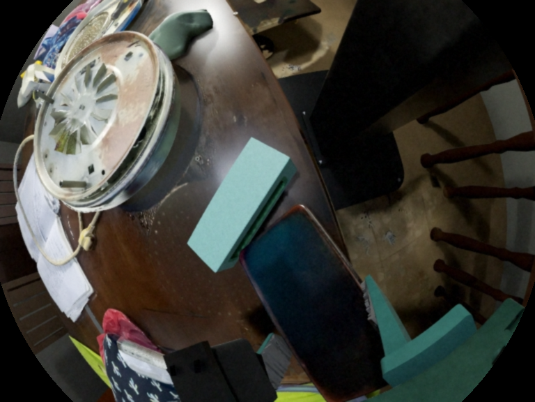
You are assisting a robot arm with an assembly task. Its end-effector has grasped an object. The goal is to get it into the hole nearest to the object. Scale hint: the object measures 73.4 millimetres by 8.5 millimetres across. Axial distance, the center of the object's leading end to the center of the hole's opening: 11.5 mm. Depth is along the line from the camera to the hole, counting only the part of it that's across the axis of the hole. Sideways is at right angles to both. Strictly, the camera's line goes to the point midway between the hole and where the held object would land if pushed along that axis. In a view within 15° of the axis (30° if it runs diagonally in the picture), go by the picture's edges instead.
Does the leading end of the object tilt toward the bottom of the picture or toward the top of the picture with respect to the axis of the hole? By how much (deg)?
up, 20°

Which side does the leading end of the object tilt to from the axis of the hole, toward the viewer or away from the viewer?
away

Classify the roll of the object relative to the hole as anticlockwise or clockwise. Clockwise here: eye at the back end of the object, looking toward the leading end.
anticlockwise
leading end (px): [267, 229]
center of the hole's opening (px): [257, 221]
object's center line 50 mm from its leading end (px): [300, 282]
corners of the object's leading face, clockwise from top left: [237, 252], [296, 201], [300, 203], [243, 252]
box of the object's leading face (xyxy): [237, 201, 300, 252]
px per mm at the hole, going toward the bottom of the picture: 1.2
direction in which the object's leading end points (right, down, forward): [-0.48, -0.72, 0.50]
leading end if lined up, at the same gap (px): [268, 229]
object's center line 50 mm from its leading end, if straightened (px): [318, 266]
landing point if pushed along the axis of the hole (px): [256, 221]
